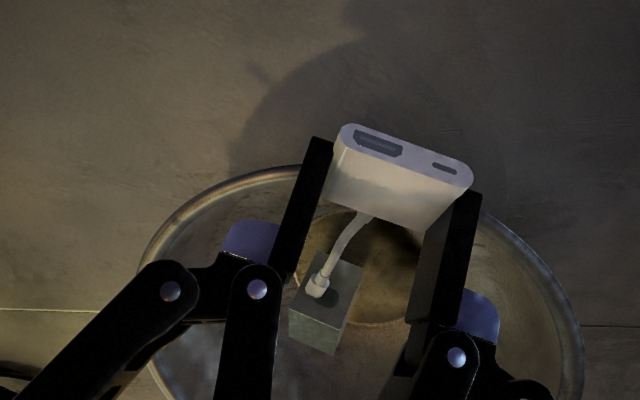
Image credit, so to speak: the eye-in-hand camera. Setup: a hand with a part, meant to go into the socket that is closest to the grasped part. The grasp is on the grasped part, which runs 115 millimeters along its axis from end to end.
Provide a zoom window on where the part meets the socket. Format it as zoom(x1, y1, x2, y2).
zoom(240, 240, 340, 340)
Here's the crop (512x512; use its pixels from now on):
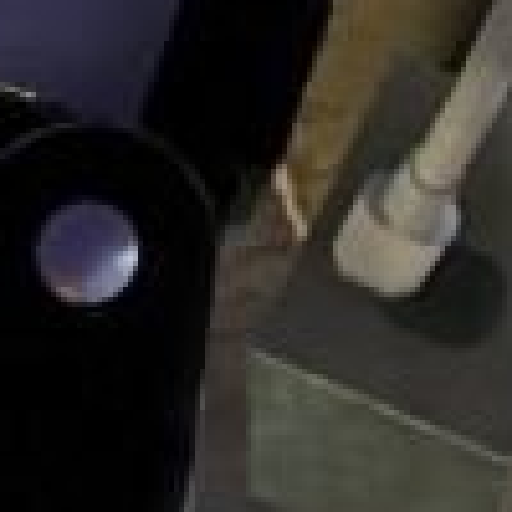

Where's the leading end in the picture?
(363, 283)

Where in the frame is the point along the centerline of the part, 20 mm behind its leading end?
(413, 208)

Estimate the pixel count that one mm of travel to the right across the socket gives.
10.9

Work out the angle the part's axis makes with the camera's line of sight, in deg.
22 degrees

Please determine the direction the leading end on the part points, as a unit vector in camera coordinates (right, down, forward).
[-0.23, 0.49, 0.84]

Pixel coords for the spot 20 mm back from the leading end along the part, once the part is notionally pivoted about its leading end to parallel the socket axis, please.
(371, 188)

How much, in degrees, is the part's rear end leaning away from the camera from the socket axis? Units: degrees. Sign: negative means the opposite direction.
-3

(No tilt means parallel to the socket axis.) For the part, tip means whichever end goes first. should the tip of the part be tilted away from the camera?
no

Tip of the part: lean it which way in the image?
Right

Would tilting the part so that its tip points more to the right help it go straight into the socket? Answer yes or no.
yes

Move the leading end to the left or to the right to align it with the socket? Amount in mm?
Right, 6.9 mm

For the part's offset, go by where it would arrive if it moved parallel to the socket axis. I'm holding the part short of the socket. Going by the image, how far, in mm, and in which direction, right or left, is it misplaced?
6.9 mm, left

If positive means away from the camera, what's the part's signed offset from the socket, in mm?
-1.1 mm
